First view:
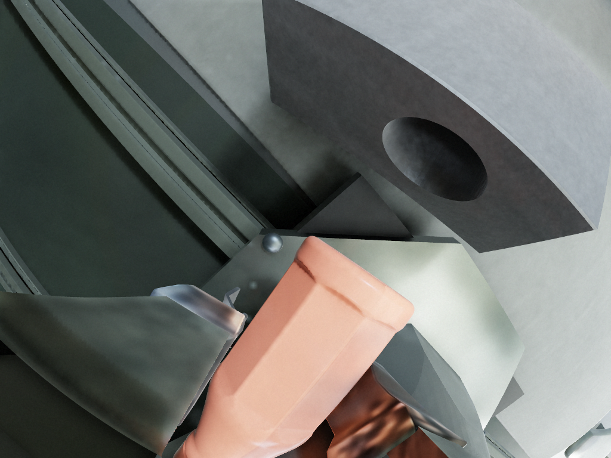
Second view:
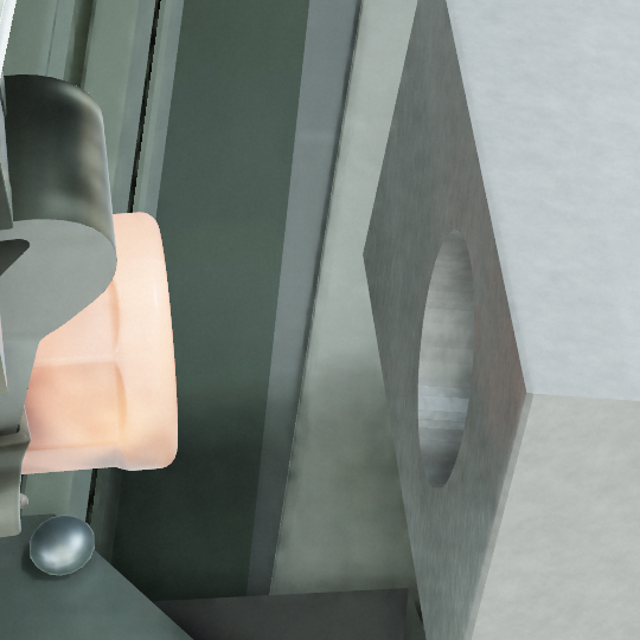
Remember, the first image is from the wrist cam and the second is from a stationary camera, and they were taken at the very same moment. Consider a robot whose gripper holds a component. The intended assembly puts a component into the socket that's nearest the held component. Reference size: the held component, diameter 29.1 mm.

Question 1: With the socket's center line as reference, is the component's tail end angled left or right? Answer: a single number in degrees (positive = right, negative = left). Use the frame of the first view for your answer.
-0.1
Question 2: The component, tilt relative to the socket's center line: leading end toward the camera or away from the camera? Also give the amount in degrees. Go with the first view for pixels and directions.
Toward, 10.0°
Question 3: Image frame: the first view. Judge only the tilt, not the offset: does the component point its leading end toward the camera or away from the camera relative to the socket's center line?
Toward
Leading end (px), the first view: (363, 269)
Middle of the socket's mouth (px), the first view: (432, 162)
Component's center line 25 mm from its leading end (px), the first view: (299, 357)
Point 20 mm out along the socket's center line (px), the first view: (393, 225)
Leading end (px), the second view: (166, 339)
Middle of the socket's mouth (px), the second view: (445, 360)
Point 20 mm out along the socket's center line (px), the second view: (273, 347)
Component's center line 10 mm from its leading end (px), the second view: (78, 346)
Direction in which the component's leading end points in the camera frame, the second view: [0.99, -0.08, 0.15]
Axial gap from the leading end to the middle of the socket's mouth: 32.2 mm
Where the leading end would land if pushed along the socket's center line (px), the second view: (445, 359)
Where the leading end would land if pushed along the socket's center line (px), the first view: (432, 162)
